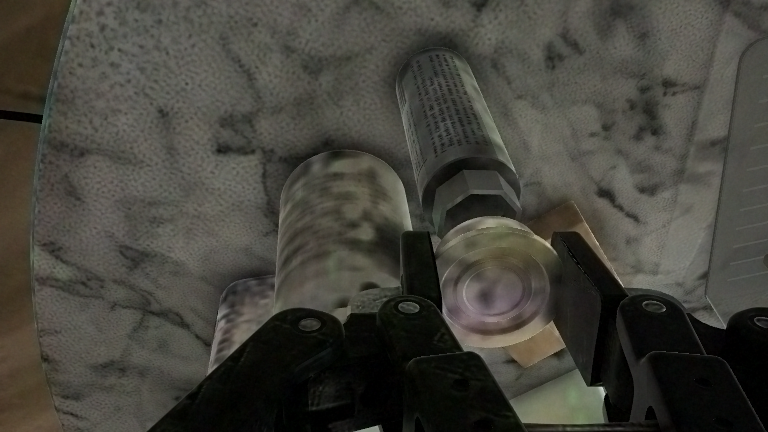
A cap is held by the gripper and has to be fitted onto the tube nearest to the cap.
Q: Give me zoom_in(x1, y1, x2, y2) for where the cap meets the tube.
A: zoom_in(390, 150, 610, 370)
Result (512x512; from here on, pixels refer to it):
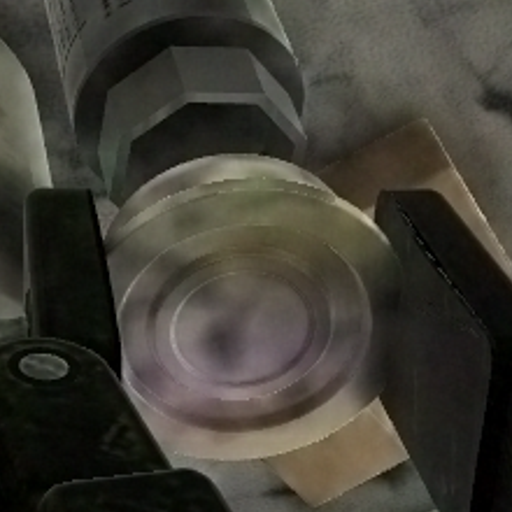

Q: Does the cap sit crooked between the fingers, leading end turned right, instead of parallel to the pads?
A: yes

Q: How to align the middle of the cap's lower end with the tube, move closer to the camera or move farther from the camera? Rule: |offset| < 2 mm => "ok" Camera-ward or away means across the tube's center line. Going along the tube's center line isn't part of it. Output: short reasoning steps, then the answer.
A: Leading end at [226, 262], tube at [207, 170]
Gap along the axis ≈ 12.0 mm
Pushed straight on, it lands at [205, 194]
Its miss has a component of 22.6 px farther from the camera
Scale that way ≈ 6.49 px/mm
Offset = 22.6 / 6.49 = 3.5 mm
Answer: closer

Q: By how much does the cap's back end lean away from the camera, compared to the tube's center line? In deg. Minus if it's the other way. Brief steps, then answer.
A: If it were straight, the cap would be seen about 44° from end-on
It's seen about 35° from end-on
Its back end leans 44 - 35 = 9° closer to the camera, so its leading end points farther from the camera
Answer: -9

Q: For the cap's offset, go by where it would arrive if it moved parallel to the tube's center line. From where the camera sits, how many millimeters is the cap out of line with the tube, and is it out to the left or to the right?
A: 1.1 mm, to the left
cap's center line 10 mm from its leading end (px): [239, 316]
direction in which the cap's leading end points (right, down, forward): [0.01, -0.51, 0.86]
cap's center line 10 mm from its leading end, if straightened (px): [246, 325]
